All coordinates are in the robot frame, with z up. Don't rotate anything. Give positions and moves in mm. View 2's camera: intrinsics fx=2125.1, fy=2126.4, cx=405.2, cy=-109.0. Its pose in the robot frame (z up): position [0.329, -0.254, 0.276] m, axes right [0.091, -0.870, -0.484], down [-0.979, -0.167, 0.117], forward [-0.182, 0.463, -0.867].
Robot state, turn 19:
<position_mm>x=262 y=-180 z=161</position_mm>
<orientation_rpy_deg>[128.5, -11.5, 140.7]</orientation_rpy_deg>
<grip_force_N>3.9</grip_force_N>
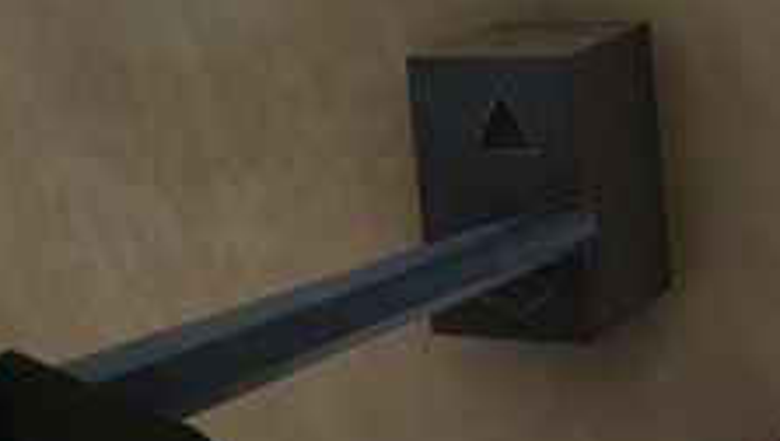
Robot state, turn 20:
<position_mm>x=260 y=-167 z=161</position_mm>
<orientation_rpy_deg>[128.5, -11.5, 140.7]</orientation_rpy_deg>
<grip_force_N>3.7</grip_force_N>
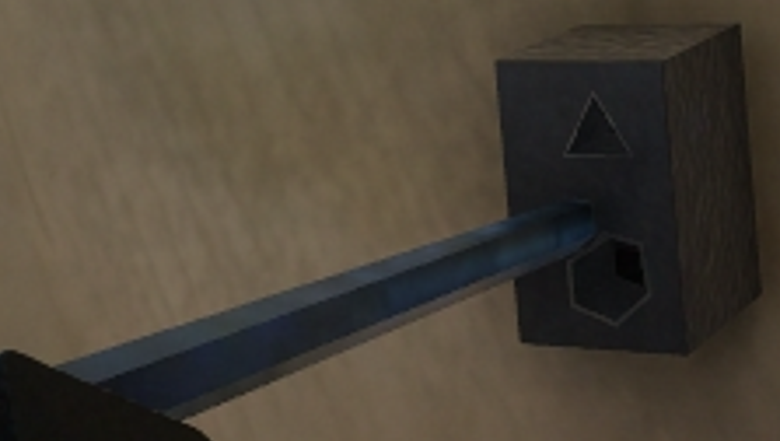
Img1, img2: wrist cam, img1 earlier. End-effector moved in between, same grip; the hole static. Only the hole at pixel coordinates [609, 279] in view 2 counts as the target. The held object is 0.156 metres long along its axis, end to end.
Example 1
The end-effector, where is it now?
x=260 y=-167 z=161
